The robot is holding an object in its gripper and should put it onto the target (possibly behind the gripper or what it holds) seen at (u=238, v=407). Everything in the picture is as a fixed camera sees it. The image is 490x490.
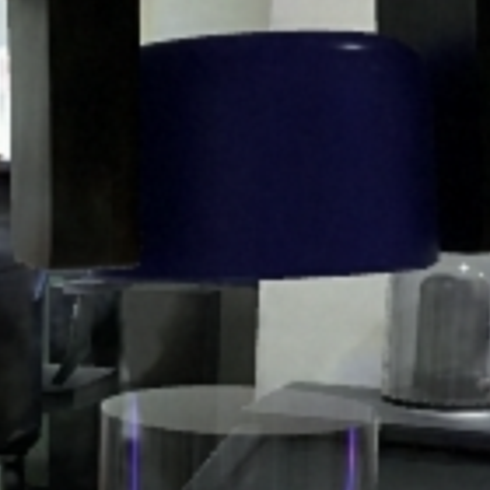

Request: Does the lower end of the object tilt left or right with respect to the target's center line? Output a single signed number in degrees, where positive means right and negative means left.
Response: 4
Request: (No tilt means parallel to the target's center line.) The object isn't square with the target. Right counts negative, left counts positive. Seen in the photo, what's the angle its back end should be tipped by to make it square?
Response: -4°
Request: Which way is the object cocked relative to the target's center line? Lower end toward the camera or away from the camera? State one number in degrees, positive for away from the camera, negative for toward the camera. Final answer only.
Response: -2
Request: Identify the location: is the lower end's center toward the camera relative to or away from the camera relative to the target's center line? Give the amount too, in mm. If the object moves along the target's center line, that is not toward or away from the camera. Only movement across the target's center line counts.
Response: toward, 0.9 mm
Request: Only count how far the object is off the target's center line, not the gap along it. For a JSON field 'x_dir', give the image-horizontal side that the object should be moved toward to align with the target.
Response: left
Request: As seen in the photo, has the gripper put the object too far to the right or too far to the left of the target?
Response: It has put it too far to the right.
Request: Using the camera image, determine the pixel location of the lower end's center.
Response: (261, 272)
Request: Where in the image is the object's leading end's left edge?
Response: (89, 278)
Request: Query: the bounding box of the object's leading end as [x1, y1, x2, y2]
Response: [88, 263, 438, 283]
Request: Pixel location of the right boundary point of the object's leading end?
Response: (438, 265)
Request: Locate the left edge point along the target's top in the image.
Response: (99, 401)
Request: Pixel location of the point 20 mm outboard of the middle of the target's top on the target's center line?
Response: (246, 188)
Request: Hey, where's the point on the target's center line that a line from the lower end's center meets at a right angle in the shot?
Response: (243, 270)
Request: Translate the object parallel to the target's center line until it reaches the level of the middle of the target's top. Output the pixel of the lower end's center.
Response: (256, 409)
